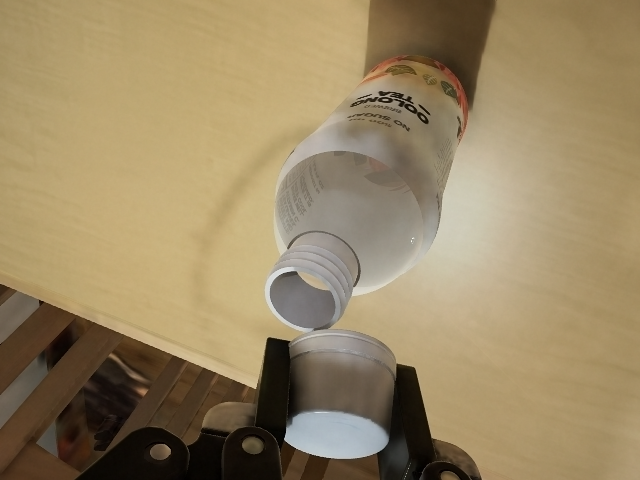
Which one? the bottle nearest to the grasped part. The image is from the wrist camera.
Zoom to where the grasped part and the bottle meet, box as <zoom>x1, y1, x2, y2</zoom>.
<zoom>190, 150, 520, 480</zoom>
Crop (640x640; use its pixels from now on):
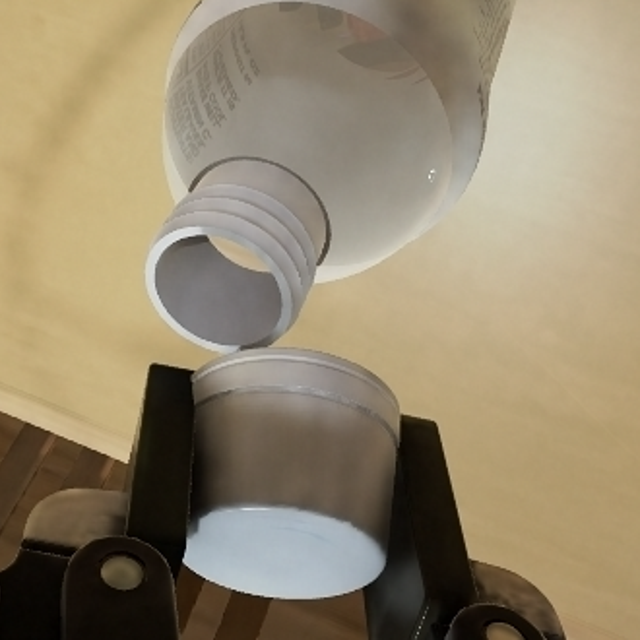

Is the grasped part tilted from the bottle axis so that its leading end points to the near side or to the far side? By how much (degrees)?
11° to the near side

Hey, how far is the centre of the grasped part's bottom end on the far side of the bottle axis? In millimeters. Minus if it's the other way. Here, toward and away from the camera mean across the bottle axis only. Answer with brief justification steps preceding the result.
Leading end at (290, 407), bottle at (217, 292)
Gap along the axis ≈ 12.8 mm
Pushed straight on, it lands at (312, 354)
Its miss has a component of 12.2 px to the far side
Scale that way ≈ 4.64 px/mm
Offset = 12.2 / 4.64 = 2.6 mm
Answer: +2.6

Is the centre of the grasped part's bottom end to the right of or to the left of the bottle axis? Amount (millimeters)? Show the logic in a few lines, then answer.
Leading end at (290, 407), bottle at (217, 292)
Gap along the axis ≈ 12.8 mm
Pushed straight on, it lands at (312, 354)
Its miss has a component of 113.0 px right
Scale that way ≈ 6.25 px/mm
Offset = 113.0 / 6.25 = 18.1 mm
Answer: 18.1 mm right

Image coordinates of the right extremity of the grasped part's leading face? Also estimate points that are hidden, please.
(393, 431)

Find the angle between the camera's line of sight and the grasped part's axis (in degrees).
59

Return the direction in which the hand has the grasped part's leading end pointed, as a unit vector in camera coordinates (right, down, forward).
[0.10, -0.72, 0.68]

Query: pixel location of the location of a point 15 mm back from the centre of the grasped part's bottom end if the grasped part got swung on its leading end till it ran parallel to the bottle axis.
(260, 480)
